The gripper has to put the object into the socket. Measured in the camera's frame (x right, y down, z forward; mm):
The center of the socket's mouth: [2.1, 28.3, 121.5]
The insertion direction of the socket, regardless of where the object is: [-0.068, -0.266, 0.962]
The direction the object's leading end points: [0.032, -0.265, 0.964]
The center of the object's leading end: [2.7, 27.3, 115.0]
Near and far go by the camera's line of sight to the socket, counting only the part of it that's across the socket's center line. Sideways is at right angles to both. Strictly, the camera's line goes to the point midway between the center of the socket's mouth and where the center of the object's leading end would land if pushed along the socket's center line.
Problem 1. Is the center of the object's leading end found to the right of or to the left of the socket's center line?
right
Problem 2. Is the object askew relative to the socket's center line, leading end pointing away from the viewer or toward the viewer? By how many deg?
away, 1.0°
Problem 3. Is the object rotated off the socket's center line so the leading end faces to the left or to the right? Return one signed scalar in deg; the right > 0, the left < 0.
5.6
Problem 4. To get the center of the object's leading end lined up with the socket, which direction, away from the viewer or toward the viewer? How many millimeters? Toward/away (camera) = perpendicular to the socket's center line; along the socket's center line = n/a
away, 2.7 mm
